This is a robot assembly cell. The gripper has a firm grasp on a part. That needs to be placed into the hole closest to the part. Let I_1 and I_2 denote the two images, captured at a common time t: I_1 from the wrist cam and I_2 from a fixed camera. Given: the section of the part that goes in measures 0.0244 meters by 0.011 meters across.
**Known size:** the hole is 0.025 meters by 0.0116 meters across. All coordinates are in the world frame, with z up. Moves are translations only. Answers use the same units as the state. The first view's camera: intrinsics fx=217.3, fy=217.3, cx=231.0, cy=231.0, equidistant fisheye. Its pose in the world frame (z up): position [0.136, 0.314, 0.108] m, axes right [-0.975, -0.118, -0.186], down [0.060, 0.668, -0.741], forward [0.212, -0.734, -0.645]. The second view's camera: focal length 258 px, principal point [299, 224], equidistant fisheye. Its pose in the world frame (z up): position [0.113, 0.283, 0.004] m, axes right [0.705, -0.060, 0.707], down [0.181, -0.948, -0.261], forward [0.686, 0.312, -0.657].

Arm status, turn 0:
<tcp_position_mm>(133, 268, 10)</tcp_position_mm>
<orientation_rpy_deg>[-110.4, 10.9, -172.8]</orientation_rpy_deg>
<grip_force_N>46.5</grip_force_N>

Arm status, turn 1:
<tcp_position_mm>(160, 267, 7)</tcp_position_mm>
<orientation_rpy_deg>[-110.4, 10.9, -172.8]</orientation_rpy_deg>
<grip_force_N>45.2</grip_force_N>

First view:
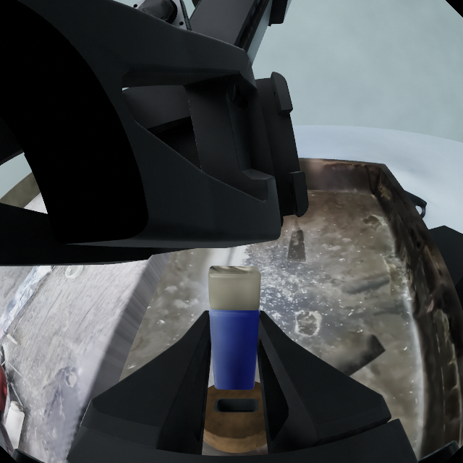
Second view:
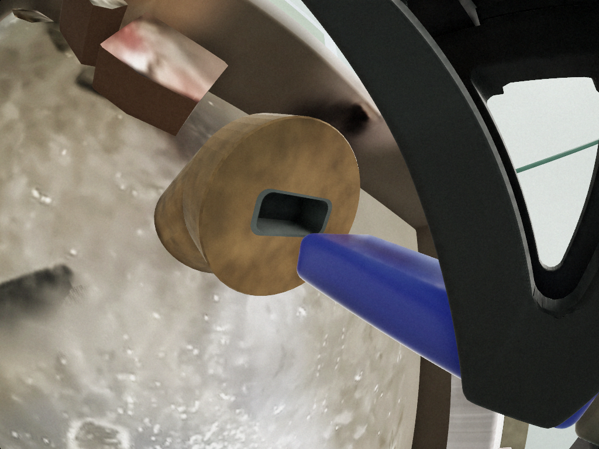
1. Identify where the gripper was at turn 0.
(133, 268, 10)
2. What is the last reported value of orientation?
[-110.4, 10.9, -172.8]
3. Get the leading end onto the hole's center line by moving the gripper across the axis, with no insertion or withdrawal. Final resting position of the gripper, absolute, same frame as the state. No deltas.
(159, 269, 9)
